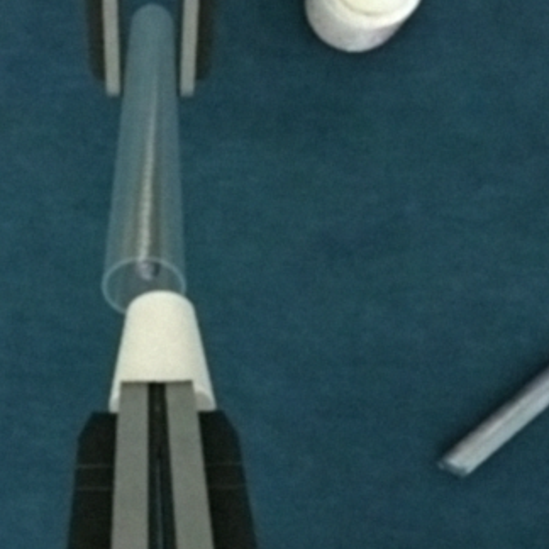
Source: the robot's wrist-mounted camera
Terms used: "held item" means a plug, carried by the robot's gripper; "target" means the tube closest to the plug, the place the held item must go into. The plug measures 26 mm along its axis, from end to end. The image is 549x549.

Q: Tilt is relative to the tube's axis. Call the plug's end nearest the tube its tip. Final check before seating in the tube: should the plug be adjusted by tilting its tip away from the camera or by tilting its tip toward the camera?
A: It should be adjusted by tilting its tip 4° away from the camera.
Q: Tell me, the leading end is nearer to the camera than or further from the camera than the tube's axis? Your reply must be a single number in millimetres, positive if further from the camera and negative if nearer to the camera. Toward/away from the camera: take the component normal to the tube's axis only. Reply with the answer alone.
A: -4
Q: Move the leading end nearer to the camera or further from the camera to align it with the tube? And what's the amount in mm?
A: 4 mm further
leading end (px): (160, 311)
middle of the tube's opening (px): (144, 289)
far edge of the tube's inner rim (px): (144, 315)
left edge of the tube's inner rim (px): (106, 289)
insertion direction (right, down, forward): [0.02, -0.67, 0.74]
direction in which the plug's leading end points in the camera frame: [0.01, -0.72, 0.69]
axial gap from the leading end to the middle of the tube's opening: 12 mm
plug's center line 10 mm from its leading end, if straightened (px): (160, 344)
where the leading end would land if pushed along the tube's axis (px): (160, 276)
